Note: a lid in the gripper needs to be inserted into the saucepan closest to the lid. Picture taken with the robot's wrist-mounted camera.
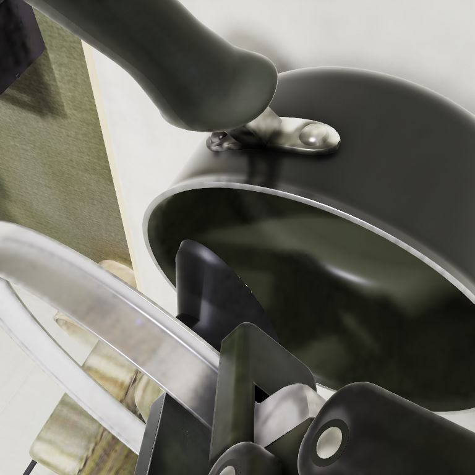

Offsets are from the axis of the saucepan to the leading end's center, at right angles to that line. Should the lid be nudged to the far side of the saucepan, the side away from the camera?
Yes
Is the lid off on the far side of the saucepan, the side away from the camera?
No
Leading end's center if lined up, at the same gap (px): [293, 345]
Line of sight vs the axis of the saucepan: 67°
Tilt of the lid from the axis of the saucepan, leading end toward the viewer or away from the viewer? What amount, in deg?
Away, 2°
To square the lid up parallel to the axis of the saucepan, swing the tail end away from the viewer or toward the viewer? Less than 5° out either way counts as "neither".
neither
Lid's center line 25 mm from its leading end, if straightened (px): [201, 360]
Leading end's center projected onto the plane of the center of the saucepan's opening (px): [251, 271]
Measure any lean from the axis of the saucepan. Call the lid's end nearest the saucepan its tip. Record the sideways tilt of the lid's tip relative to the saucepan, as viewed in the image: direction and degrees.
Right, 9°
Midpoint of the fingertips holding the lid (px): [231, 385]
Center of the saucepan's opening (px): [306, 316]
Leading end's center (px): [235, 300]
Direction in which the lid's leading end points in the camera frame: [0.57, -0.67, 0.47]
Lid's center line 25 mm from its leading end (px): [192, 354]
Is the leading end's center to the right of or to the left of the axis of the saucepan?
Left
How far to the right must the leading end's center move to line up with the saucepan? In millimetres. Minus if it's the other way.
+26.5
